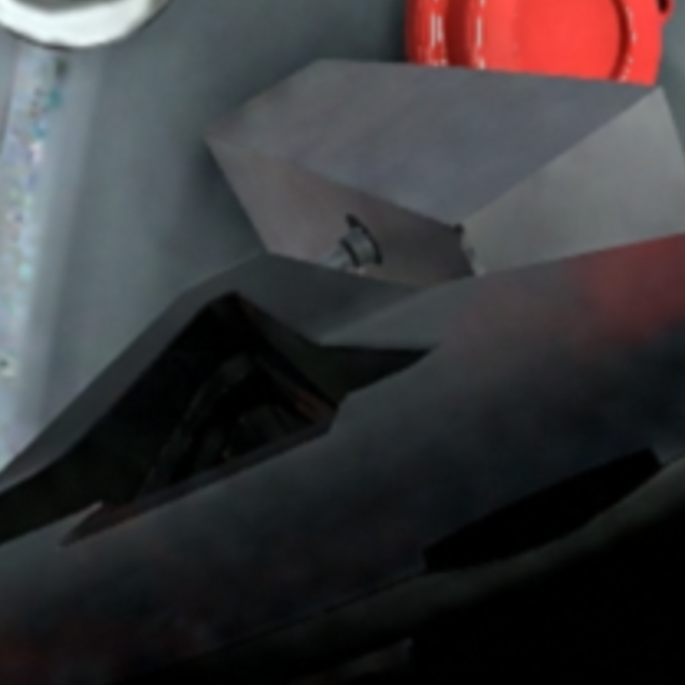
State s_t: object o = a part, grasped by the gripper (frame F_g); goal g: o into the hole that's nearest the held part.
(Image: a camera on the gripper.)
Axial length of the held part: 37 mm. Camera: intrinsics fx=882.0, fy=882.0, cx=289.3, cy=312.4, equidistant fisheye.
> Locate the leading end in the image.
(368, 241)

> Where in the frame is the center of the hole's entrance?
(364, 239)

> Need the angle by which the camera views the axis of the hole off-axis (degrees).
75.4

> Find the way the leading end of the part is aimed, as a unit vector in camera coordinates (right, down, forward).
[0.83, -0.54, 0.13]

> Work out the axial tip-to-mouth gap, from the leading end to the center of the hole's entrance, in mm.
2

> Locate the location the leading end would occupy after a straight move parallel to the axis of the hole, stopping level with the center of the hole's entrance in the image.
(380, 233)

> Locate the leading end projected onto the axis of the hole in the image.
(352, 247)

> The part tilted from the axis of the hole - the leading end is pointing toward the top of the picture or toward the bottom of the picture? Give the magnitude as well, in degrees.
0.5 degrees down

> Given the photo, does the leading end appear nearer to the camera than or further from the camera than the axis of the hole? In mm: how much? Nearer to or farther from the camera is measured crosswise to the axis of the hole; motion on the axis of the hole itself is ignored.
8 mm nearer

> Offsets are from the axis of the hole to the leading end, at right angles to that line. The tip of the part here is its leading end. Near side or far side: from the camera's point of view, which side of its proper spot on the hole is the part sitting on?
Near side

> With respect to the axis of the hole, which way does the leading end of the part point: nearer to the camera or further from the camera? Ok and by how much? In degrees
0.3 degrees nearer

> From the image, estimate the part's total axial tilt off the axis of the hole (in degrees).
0.5
